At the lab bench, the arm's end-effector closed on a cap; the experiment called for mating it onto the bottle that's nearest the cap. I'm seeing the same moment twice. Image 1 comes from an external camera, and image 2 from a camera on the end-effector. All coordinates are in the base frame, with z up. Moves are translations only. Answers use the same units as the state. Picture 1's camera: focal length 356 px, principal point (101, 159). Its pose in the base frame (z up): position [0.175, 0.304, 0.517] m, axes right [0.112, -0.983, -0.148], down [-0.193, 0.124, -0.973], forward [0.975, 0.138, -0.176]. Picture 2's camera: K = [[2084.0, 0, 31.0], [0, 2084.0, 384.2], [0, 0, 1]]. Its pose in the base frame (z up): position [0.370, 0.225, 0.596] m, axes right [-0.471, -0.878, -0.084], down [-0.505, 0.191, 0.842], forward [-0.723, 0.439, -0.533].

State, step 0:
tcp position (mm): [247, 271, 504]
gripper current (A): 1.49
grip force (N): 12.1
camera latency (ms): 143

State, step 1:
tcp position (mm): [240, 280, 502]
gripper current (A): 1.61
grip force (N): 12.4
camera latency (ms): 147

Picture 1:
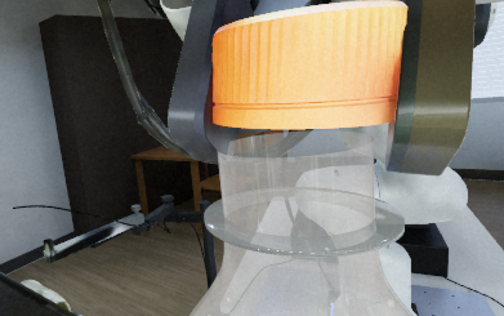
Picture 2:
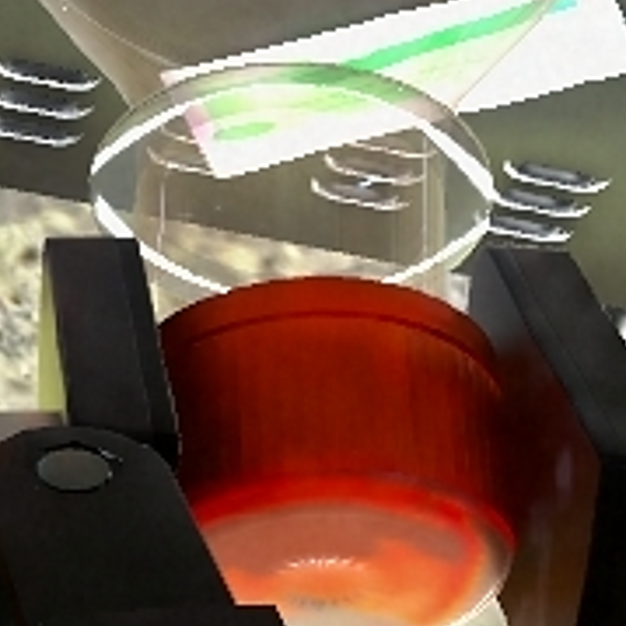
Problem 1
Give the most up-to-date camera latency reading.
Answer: 147 ms

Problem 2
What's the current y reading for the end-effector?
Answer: 280 mm

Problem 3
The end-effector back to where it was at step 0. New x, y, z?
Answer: [247, 271, 504]

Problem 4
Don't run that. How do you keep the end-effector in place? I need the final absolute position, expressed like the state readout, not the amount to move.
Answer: [240, 280, 502]

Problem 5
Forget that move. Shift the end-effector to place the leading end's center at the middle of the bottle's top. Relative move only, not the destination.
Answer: [1, 2, -18]
